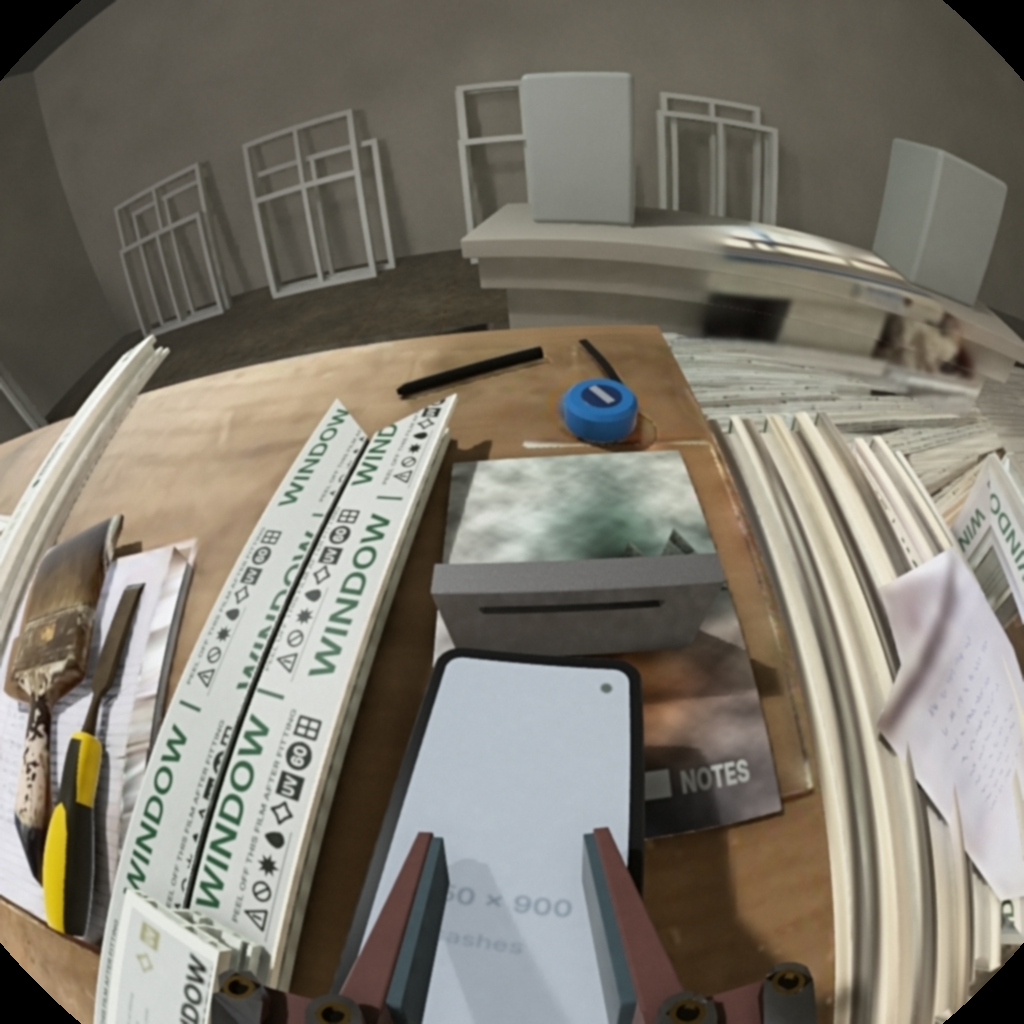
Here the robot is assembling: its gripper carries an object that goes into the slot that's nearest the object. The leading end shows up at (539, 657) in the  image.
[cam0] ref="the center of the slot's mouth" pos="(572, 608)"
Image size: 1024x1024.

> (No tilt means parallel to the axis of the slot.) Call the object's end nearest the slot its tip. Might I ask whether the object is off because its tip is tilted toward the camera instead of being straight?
No

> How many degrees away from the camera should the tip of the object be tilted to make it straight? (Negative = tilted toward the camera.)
-15°

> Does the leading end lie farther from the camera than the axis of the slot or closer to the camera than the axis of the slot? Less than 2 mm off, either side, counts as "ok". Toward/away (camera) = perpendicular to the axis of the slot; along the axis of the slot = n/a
closer

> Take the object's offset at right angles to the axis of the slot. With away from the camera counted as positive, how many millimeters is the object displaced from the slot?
-4.3 mm

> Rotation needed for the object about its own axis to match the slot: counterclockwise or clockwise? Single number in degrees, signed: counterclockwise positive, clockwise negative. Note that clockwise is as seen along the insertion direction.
1

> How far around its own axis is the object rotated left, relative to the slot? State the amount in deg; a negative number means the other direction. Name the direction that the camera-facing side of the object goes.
-1

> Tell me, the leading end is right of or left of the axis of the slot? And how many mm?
left, 15.1 mm

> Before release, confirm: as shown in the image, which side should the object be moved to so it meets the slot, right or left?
Right

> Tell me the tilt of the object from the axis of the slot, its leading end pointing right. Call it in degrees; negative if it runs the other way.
6

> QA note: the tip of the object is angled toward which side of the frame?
Right
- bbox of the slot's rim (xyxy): [478, 599, 666, 614]
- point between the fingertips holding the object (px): (514, 860)
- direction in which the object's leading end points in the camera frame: [0.15, -0.55, 0.82]
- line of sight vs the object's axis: 52 deg
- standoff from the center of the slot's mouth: 25.2 mm
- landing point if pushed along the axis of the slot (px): (538, 604)
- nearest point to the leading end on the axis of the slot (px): (575, 659)
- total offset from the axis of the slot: 15.7 mm
